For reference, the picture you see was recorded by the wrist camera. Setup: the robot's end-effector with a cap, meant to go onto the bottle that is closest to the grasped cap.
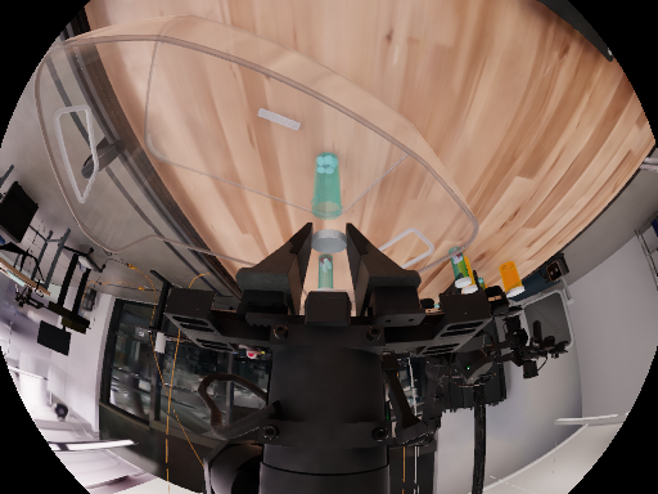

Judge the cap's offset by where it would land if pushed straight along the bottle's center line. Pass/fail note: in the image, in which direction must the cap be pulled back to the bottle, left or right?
Left
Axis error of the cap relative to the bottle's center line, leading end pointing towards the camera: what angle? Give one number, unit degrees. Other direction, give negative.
4
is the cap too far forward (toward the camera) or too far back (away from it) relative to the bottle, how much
too far back, 11.4 mm
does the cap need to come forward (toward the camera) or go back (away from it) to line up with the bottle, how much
forward, 11.4 mm
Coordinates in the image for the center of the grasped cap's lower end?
[329, 238]
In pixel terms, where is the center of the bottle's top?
[326, 211]
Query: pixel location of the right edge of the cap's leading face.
[346, 238]
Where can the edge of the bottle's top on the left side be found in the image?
[311, 211]
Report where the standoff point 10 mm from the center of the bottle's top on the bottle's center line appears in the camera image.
[326, 221]
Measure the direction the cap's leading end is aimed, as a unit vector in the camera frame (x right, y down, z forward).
[0.01, -0.89, 0.46]
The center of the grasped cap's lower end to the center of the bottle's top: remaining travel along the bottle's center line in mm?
16.4 mm
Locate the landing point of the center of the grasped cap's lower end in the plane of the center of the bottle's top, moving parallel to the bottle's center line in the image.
[329, 220]
